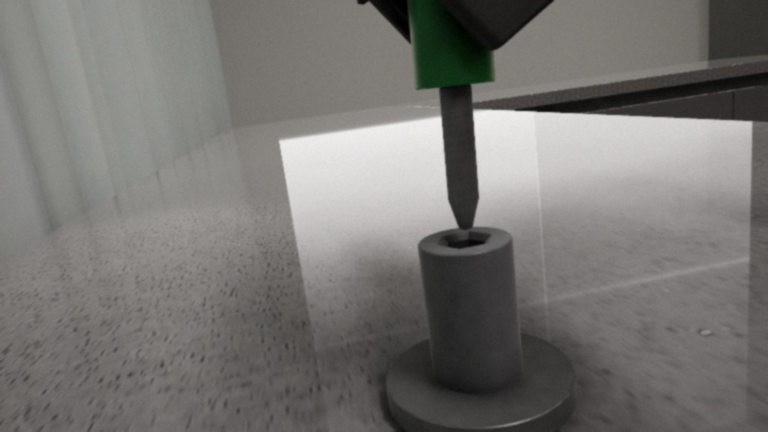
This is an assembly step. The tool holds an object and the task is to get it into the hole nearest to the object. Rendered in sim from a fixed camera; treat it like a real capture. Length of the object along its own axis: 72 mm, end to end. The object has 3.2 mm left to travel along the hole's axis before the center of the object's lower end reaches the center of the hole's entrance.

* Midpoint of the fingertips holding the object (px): (409, 23)

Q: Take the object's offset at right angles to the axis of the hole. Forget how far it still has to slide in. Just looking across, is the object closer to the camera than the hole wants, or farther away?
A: closer

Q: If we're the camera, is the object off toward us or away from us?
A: toward us

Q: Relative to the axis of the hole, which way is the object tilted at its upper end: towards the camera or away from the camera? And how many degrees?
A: 1 degree away
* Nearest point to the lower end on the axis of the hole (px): (462, 226)
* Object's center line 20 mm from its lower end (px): (459, 141)
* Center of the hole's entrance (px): (464, 239)
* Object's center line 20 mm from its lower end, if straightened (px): (457, 141)
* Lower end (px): (465, 228)
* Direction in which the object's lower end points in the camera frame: [0.10, 0.97, 0.21]
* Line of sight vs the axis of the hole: 73 degrees
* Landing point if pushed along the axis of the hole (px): (467, 241)

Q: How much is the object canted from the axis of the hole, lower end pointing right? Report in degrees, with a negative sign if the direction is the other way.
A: -1
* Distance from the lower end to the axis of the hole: 2 mm
